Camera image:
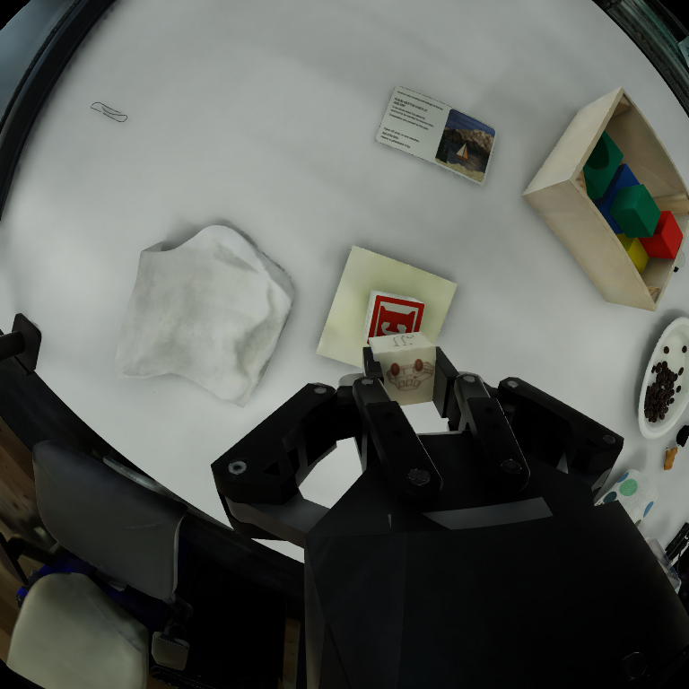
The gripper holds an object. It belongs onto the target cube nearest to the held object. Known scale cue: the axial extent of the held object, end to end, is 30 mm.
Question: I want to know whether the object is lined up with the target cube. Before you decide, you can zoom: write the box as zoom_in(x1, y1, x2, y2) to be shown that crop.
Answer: zoom_in(300, 270, 480, 450)
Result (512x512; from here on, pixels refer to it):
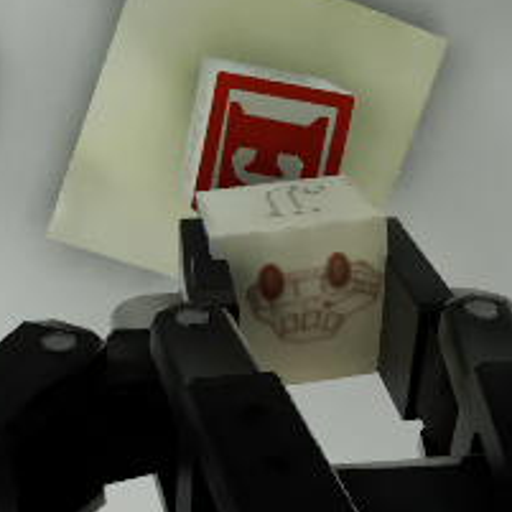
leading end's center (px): [275, 252]
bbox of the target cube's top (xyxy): [189, 68, 357, 234]
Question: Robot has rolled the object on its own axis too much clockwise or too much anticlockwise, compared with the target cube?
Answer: anticlockwise
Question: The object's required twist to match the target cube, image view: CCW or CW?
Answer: CW
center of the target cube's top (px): [273, 153]
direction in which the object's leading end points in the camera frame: [-0.01, -0.25, 0.97]
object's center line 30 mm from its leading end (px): [304, 304]
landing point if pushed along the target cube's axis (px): [269, 243]
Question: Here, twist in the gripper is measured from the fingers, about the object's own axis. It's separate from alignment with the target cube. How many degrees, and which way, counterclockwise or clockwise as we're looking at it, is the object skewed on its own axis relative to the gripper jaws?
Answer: 6.7 degrees counterclockwise
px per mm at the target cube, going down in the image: 4.8
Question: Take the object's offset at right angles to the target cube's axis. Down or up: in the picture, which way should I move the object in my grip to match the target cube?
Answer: up
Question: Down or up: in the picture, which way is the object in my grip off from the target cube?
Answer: down
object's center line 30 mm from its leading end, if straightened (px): [307, 300]
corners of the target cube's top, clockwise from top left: [216, 68], [357, 95], [327, 234], [189, 211]
